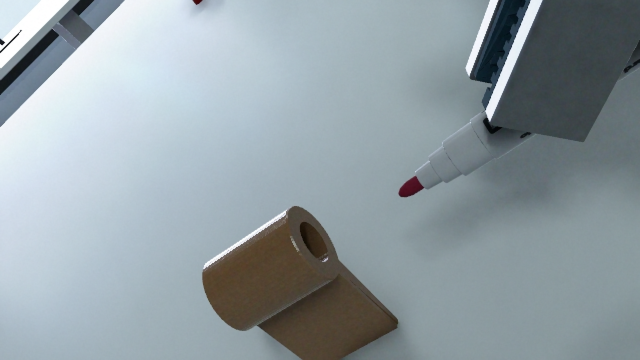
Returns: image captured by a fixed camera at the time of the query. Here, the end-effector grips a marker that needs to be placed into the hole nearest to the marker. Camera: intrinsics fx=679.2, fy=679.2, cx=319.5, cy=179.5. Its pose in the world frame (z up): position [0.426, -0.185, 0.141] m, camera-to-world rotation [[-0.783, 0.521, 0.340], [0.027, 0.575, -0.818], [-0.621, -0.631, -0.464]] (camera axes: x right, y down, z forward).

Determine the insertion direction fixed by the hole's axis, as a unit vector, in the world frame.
[1.00, 0.00, 0.00]
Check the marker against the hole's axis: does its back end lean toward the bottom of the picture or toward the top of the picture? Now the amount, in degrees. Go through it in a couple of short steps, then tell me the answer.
Leading end at x=399, y=195
30 mm back along its center line: x=494, y=132
If it were straight, that would be at x=496, y=134
The difference has a component of 3.1 px toward the top of the picture
At about 3.94 px/mm, that's 3.1 / 3.94 = 0.8 mm
Its back end leans asin(0.8 / 30) = 2° that way, so its leading end points toward the bottom of the picture
Answer: 2° up
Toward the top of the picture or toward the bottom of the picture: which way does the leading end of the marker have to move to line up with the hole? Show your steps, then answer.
Leading end at x=399, y=195, hole at x=314, y=241
Gap along the axis ≈ 28.0 mm
Pushed straight in, it lands at x=318, y=245
Its miss has a component of 5.7 px toward the bottom of the picture
Scale that way ≈ 3.54 px/mm
Offset = 5.7 / 3.54 = 1.6 mm
Answer: Up
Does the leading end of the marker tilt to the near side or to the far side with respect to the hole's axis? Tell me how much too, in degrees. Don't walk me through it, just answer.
1° to the far side
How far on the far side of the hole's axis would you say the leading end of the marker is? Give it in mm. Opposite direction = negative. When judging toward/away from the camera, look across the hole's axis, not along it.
0.8
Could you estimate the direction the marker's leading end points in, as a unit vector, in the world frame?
[1.00, 0.00, -0.03]
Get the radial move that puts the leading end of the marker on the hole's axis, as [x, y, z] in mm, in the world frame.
[0.0, -0.3, 1.8]
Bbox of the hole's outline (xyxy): [299, 221, 328, 261]
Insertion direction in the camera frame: [-0.78, 0.52, 0.34]
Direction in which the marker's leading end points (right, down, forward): [-0.76, 0.54, 0.35]
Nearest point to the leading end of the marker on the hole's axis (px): x=395, y=190
